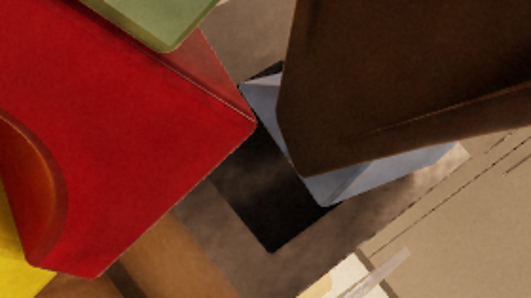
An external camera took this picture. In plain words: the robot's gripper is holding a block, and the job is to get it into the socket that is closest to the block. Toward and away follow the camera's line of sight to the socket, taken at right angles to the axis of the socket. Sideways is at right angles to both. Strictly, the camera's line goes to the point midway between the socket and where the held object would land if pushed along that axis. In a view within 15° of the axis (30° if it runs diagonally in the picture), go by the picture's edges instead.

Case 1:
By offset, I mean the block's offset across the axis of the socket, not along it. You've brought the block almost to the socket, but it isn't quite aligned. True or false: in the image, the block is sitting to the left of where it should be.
False
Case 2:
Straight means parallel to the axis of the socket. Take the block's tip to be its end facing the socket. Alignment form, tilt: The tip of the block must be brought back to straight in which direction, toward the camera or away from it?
The tip must be brought back 8.4° away from the camera.
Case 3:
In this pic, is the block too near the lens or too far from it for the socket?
Too far
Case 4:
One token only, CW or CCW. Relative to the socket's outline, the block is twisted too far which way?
CW
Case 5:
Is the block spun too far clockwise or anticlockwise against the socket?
clockwise
